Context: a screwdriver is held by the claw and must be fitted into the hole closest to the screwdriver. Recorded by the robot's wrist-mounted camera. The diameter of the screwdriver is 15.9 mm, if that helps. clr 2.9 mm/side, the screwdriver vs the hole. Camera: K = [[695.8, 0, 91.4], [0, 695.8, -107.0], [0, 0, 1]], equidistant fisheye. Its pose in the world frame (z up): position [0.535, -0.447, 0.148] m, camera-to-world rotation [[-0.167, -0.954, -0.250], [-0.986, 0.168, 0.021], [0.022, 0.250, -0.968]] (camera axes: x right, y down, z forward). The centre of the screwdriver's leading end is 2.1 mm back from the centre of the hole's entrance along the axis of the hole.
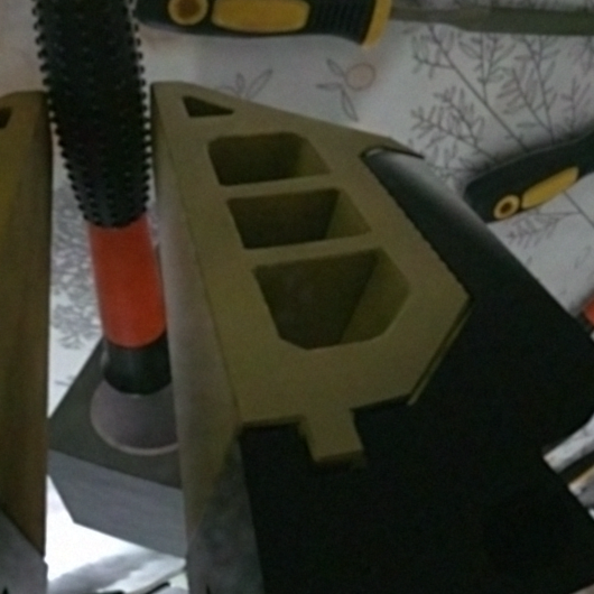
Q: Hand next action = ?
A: Swing the screwdriver's rear end 4° away from the viewer, pivoting on its leading end. Move the screwdriver 8.5 mm toward the viewer. Then guide it straight in.
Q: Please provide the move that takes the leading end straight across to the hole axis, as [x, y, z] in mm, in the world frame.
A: [0.0, -1.2, 8.4]
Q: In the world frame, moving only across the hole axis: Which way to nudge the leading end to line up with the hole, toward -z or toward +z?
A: +z
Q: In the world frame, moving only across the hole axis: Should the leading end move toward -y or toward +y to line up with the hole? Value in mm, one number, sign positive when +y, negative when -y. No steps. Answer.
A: -1.2
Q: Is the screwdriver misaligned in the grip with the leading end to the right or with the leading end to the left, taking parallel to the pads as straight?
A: right
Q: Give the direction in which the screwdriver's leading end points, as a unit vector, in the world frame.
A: [-1.00, 0.03, -0.06]
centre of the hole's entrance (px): [151, 404]
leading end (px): [141, 367]
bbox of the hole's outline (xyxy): [96, 362, 207, 449]
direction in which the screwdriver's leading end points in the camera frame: [0.13, 0.94, 0.31]
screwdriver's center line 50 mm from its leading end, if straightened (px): [101, 188]
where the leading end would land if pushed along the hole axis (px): [142, 373]
